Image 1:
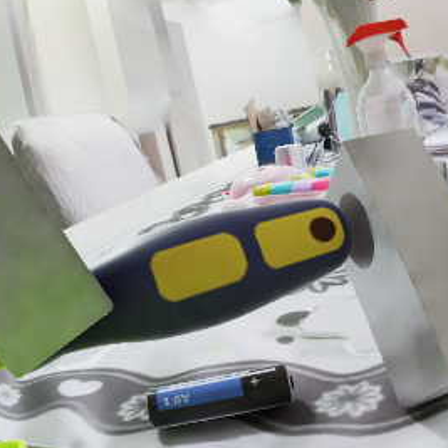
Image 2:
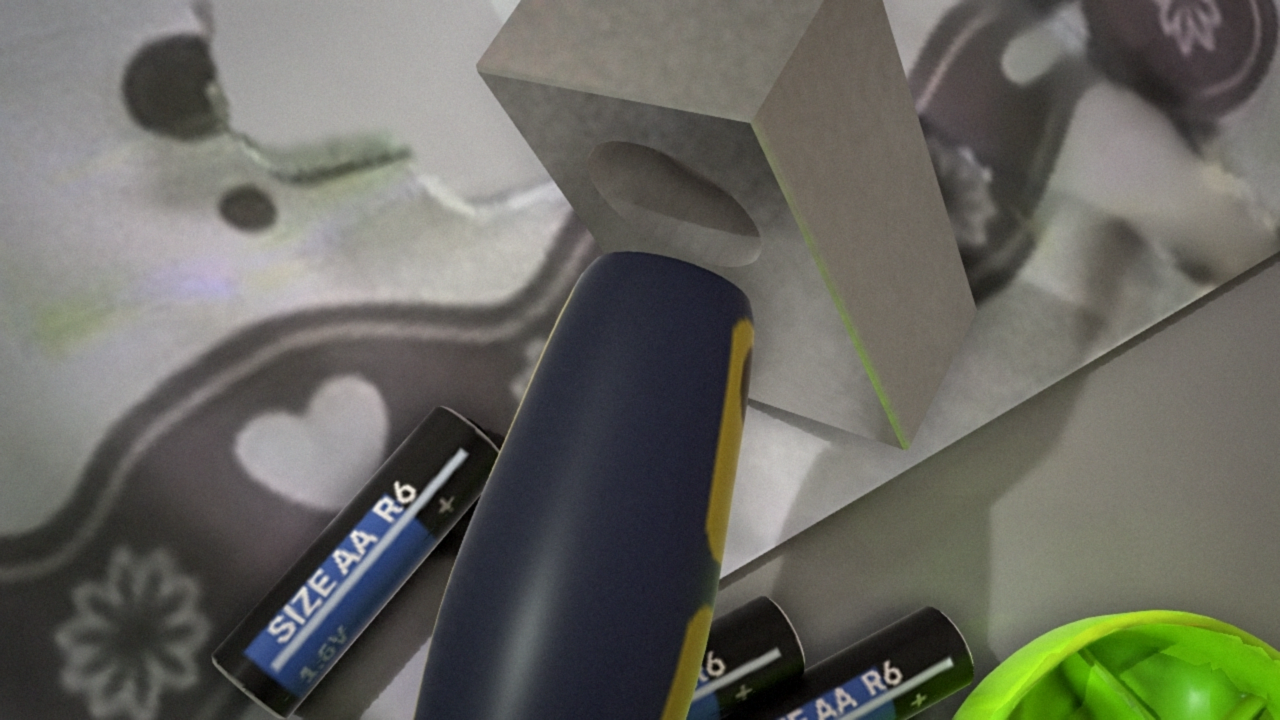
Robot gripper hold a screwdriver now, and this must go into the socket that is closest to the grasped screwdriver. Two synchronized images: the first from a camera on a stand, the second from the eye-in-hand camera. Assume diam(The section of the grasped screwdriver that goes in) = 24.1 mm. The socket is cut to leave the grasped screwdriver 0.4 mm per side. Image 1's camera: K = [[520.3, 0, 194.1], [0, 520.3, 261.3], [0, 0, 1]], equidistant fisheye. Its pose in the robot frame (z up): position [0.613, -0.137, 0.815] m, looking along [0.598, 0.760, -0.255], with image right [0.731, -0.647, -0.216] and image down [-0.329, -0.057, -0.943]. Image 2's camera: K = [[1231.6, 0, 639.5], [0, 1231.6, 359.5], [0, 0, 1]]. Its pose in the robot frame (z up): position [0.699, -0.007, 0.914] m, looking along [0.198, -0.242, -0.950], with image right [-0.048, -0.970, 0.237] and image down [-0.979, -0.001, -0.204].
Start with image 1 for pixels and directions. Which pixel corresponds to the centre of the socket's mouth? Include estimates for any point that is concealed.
(355, 230)
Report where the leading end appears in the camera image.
(334, 231)
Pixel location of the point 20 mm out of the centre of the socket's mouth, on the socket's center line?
(297, 246)
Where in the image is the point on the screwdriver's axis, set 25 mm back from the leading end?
(264, 253)
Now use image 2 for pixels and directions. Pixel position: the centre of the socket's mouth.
(672, 206)
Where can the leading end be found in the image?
(674, 277)
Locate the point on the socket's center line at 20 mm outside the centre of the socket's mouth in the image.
(593, 337)
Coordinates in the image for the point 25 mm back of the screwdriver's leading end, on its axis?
(617, 472)
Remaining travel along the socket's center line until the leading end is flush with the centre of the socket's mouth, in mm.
9.0 mm
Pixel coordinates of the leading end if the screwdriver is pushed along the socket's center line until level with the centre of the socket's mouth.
(709, 219)
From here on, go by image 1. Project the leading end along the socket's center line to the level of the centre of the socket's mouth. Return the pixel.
(360, 224)
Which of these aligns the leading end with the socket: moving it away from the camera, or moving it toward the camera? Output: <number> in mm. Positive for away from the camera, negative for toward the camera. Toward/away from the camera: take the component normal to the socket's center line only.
+5.0
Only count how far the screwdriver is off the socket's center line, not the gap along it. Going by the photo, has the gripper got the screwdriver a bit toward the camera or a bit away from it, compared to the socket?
A bit toward the camera, 5.0 mm.
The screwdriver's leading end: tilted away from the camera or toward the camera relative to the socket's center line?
Away
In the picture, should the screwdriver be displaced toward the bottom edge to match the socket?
Yes
